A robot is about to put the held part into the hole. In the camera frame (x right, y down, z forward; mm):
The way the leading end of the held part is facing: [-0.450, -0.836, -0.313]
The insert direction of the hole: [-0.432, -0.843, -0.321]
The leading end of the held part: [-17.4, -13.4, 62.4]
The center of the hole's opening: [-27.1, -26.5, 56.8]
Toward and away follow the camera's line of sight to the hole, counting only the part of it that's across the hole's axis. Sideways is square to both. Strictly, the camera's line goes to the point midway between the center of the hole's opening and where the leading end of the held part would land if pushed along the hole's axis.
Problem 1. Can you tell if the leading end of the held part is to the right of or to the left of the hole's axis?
right

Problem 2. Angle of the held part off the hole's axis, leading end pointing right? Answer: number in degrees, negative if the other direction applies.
-1

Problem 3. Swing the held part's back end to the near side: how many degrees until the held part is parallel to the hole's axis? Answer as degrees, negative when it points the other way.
-1
